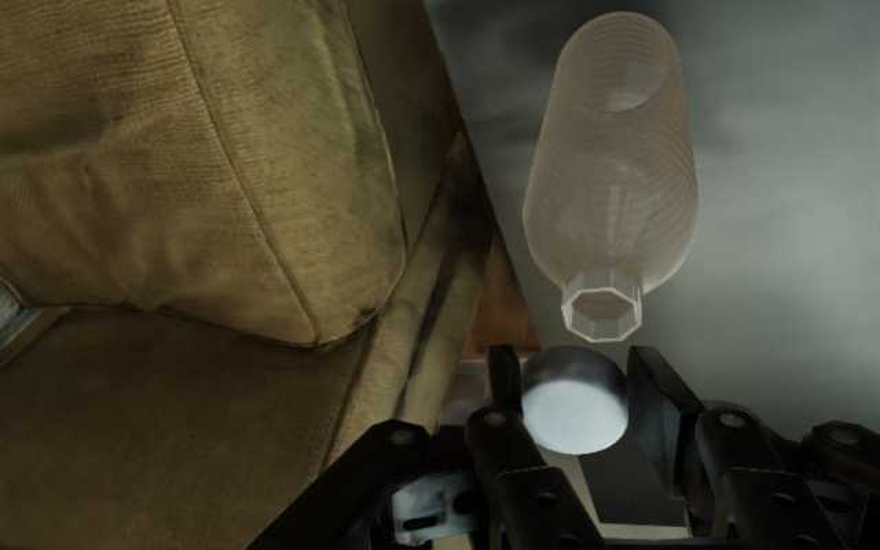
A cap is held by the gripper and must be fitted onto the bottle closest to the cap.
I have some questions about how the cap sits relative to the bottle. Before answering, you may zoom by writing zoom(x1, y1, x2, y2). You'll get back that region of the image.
zoom(470, 250, 680, 460)
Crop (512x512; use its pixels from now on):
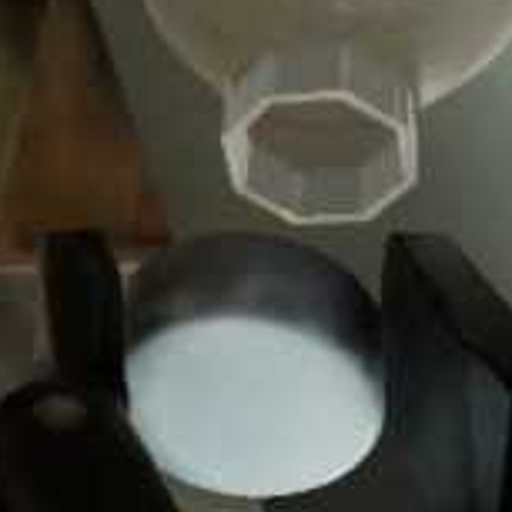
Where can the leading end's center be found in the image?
(247, 328)
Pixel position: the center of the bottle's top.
(318, 160)
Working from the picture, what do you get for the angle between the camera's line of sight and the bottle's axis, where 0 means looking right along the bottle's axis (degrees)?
44°
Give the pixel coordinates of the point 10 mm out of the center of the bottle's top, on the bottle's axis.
(315, 217)
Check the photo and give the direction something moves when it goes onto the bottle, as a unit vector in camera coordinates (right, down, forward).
[0.23, -0.64, 0.73]
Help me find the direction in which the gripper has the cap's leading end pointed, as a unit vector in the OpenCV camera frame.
[0.23, -0.55, 0.80]
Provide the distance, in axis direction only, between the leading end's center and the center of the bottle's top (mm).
26.7 mm
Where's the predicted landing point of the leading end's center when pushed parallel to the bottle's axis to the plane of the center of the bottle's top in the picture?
(261, 167)
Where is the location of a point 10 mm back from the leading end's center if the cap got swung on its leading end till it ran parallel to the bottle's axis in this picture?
(240, 398)
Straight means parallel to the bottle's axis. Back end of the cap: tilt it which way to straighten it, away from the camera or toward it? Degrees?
Away from the camera, 7°
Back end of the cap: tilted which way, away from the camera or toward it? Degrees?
Toward the camera, 7°
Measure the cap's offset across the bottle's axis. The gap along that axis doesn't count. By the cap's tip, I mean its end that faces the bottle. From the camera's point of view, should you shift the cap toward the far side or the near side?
The near side
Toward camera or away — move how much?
2.0 mm toward the camera.
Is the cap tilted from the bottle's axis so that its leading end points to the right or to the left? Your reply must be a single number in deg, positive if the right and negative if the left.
-1
